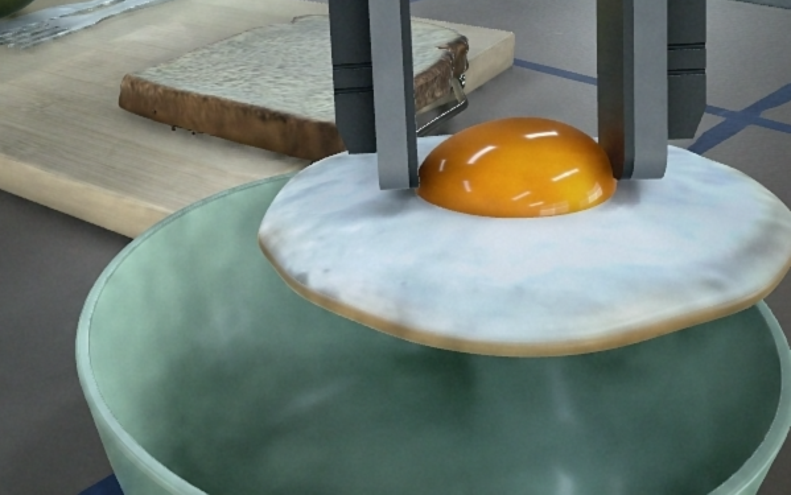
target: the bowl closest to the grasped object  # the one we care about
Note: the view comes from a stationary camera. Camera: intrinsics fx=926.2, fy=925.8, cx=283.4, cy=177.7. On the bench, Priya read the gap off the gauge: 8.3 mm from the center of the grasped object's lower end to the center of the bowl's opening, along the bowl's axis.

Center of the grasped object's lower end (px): [515, 228]
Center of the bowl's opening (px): [418, 298]
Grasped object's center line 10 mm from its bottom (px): [516, 177]
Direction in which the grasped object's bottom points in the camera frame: [0.08, 0.94, 0.33]
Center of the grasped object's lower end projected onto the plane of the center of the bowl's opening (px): [512, 268]
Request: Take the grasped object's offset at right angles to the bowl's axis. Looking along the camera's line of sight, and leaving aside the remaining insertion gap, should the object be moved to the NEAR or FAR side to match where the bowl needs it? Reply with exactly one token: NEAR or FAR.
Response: NEAR
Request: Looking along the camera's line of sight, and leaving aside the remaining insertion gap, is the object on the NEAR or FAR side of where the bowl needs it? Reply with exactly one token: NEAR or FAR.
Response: FAR
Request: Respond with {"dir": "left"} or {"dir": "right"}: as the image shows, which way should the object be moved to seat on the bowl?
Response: {"dir": "left"}
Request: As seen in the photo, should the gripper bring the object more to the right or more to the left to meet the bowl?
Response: It should bring it more to the left.
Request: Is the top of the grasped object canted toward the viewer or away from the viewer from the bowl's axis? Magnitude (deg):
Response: 4.9 degrees away
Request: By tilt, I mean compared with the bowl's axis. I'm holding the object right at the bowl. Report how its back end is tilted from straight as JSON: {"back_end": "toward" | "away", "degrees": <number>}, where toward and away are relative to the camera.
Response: {"back_end": "away", "degrees": 4.9}
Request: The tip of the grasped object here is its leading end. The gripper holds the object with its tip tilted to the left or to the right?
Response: The tip is tilted to the right.
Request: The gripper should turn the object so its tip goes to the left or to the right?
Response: So the tip goes to the left.
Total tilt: 6.2 degrees
